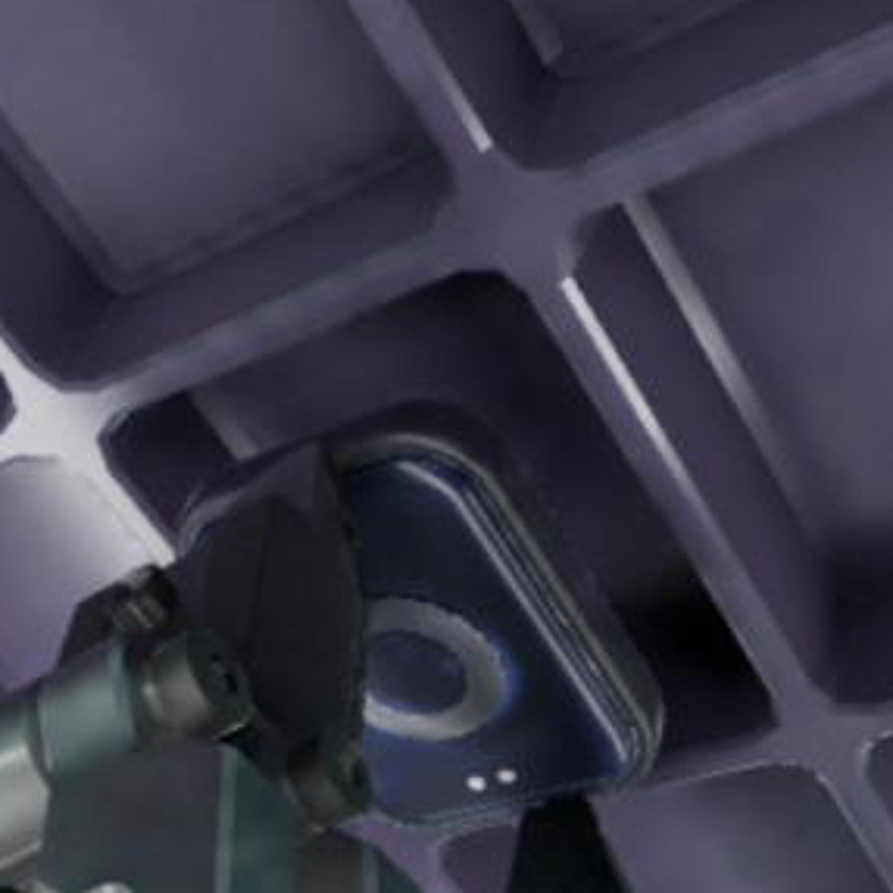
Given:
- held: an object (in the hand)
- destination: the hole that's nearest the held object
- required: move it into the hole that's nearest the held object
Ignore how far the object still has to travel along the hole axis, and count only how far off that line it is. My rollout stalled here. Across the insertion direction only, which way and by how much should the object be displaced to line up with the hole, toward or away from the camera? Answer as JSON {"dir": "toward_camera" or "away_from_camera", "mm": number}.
{"dir": "away_from_camera", "mm": 2.6}
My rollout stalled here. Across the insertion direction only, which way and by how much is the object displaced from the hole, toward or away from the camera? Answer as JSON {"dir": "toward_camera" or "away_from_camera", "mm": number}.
{"dir": "toward_camera", "mm": 2.6}
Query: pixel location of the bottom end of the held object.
[432, 608]
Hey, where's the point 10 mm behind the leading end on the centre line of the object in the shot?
[411, 669]
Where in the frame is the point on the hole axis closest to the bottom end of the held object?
[426, 624]
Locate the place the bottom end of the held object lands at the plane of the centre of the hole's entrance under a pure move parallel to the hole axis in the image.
[447, 567]
